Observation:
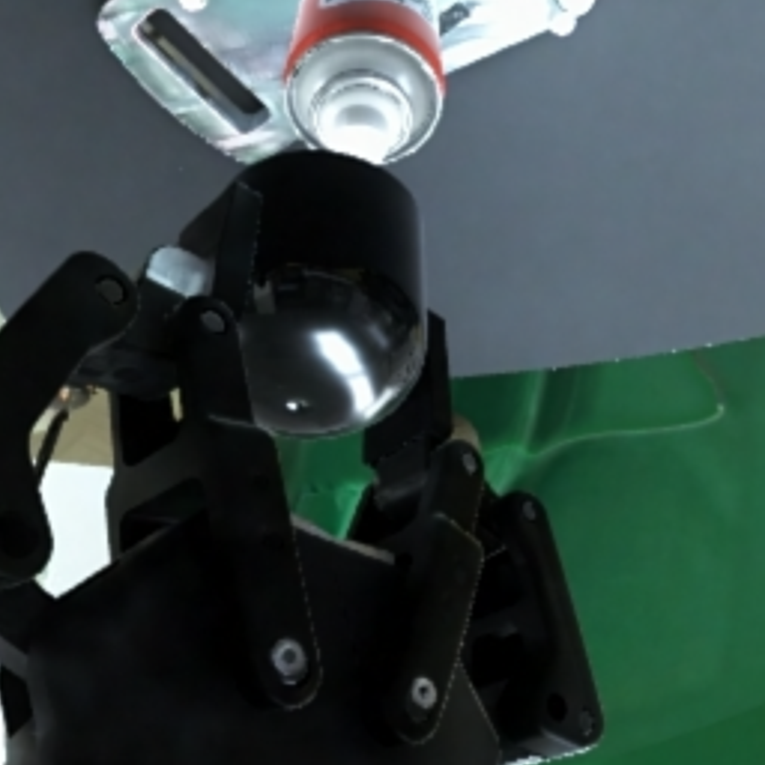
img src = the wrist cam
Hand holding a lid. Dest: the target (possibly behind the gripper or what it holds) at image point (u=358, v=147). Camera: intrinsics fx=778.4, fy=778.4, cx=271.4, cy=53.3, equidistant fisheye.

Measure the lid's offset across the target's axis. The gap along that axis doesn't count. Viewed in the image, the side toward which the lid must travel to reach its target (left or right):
Right
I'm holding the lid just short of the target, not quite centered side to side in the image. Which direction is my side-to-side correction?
Rightward.
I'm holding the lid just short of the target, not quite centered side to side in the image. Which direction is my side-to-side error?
Leftward.
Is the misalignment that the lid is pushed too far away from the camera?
No
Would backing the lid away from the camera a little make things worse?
No
